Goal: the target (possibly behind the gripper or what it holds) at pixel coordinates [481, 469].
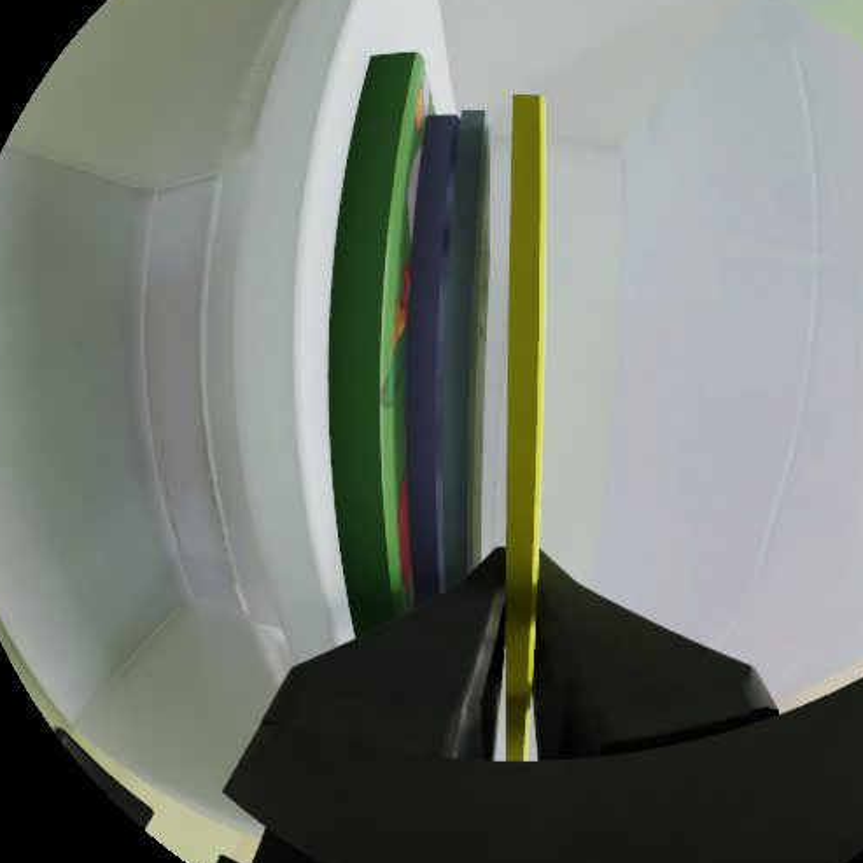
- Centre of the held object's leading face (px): x=509, y=518
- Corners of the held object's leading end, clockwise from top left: x=512, y=94, x=513, y=266, x=509, y=612, x=506, y=834
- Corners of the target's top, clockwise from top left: x=492, y=110, x=480, y=779, x=481, y=577, x=489, y=256
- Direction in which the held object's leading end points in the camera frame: [-1.00, -0.01, -0.01]
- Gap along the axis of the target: 11.3 mm
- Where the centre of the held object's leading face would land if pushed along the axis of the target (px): x=480, y=518
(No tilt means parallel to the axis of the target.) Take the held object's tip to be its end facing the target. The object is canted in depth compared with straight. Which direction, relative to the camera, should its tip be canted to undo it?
Toward the camera
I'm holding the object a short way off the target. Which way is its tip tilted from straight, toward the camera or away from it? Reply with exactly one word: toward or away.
away
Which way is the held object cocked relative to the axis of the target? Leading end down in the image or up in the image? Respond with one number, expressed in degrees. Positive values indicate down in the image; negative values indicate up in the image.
0
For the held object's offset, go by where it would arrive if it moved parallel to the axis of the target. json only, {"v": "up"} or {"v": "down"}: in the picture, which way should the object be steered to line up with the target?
{"v": "up"}
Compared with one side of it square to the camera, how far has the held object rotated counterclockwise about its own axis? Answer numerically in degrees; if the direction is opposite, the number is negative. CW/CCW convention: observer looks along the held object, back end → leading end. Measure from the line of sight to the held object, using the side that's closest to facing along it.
25
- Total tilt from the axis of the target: 4°
